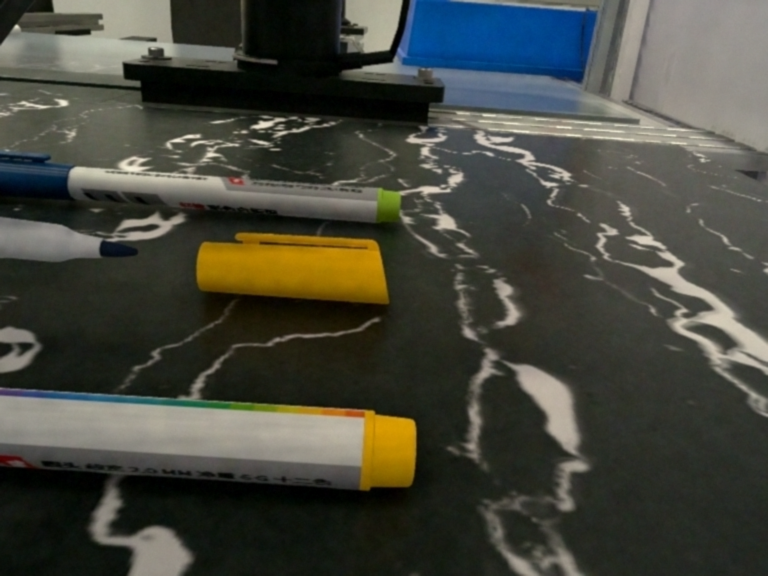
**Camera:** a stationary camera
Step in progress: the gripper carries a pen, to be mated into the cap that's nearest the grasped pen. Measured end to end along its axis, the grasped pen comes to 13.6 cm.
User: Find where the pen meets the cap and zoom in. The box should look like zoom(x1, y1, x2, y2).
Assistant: zoom(0, 180, 280, 460)
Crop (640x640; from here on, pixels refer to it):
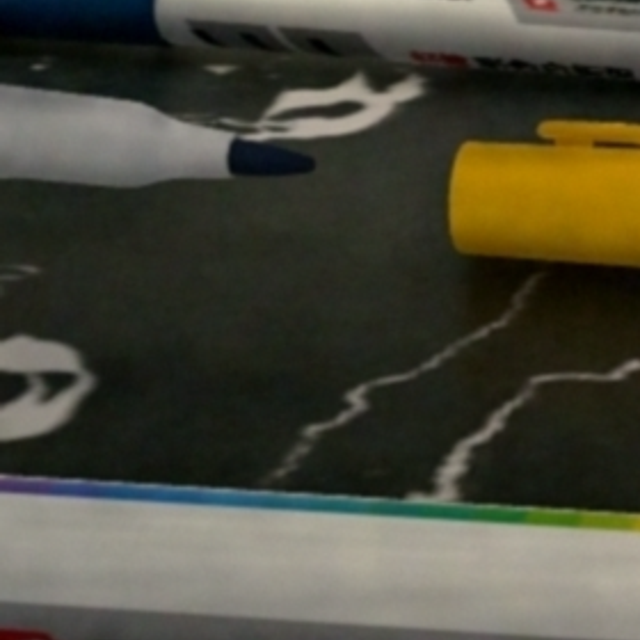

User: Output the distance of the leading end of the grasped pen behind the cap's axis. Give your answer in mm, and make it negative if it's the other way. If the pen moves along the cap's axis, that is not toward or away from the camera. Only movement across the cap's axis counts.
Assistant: -5.9

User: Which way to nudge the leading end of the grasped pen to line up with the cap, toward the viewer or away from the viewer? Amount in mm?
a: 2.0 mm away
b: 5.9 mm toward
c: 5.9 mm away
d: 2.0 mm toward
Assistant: c

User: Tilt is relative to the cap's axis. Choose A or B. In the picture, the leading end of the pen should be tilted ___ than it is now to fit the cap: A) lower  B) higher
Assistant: B

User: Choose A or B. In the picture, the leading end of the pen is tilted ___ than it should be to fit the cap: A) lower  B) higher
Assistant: A

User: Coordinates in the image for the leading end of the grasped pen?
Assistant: (316, 165)

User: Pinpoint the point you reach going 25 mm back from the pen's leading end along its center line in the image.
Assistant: (42, 135)

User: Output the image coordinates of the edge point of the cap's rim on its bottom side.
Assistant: (461, 245)

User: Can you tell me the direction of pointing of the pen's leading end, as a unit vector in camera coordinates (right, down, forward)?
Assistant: [0.99, 0.11, 0.05]

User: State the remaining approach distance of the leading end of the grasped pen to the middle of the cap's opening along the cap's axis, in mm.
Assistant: 12.3 mm

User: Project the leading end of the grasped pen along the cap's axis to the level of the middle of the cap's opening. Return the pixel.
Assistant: (449, 173)

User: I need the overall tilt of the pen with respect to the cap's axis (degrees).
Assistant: 3.2°
